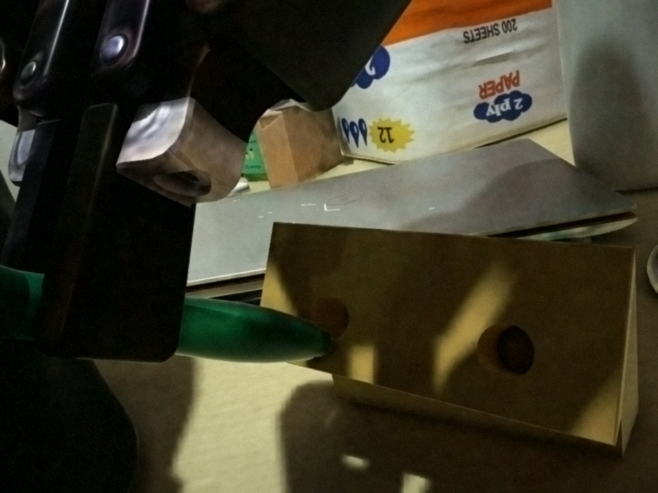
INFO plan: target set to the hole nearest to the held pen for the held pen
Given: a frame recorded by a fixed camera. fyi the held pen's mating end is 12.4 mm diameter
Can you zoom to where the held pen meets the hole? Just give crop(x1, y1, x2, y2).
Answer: crop(190, 220, 380, 410)
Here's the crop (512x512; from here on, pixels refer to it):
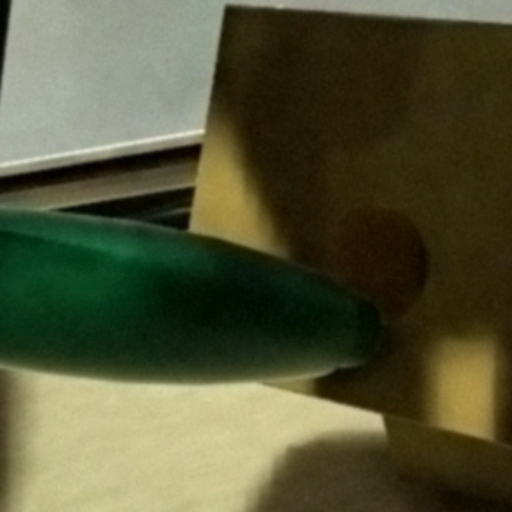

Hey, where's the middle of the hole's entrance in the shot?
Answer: [374, 264]

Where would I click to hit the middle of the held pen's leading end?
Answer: [355, 329]

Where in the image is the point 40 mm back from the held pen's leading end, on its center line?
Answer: [104, 298]

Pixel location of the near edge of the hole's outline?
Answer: [427, 264]

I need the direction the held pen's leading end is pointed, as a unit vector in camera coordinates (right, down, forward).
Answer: [0.50, 0.22, 0.84]

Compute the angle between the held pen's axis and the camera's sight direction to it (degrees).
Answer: 31°

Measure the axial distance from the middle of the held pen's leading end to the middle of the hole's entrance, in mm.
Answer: 3.9 mm

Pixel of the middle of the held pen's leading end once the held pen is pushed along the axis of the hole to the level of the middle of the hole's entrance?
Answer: [374, 329]

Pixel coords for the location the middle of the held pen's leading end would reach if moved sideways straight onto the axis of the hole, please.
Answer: [355, 263]

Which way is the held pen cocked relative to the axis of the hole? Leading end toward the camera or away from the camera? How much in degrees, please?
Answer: Away, 1°

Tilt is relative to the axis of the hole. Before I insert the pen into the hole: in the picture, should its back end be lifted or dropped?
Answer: Dropped

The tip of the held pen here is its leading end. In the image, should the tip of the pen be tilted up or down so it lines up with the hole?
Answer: up

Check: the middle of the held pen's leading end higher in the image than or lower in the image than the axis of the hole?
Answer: Lower

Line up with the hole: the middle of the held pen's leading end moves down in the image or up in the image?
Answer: Up
